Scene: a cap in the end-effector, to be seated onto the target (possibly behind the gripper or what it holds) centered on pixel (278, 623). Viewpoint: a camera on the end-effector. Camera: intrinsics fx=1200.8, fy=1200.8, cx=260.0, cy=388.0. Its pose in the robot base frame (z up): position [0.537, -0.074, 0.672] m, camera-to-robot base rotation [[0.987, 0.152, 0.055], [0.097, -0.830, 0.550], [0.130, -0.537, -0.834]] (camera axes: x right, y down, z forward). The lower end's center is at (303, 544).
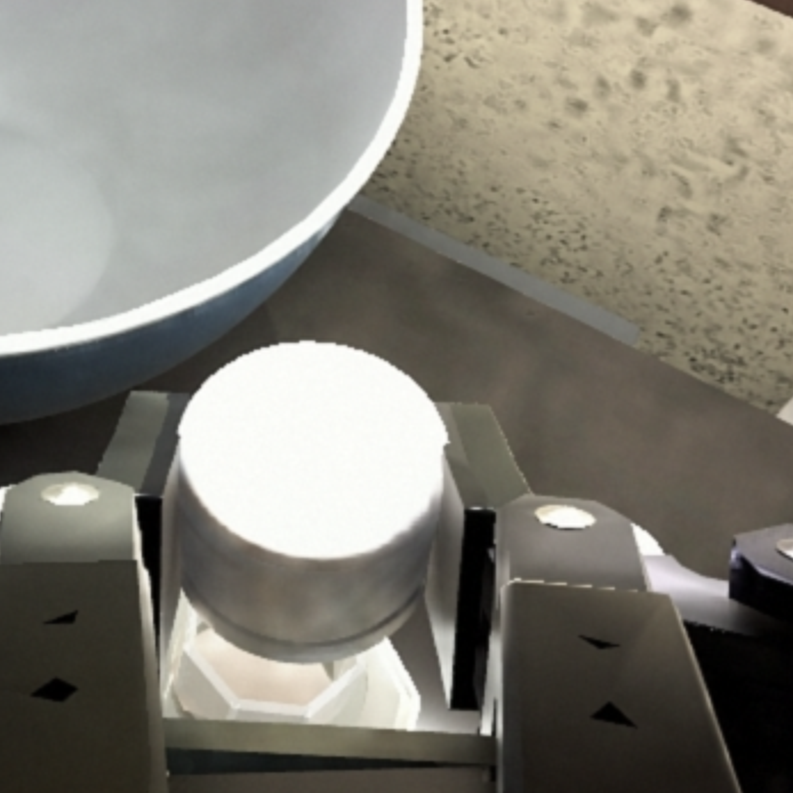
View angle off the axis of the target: 23°
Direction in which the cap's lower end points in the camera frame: [-0.02, 0.59, 0.81]
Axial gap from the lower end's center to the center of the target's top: 20.4 mm
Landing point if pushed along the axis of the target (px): (279, 608)
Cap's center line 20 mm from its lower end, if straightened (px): (333, 464)

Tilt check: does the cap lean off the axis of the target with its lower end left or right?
Right

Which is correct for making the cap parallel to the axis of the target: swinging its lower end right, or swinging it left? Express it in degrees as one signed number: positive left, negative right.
+7

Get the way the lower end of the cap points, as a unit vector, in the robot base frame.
[0.12, -0.05, -0.99]

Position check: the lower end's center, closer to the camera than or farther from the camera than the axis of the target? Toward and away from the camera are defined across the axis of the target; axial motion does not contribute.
Farther

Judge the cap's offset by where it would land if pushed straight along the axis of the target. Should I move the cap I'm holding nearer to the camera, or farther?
I should move it nearer.

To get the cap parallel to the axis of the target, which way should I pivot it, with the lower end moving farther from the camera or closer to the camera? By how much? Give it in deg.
Farther, 1°

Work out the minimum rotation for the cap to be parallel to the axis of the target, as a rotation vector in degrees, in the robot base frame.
[3, 7, 0]
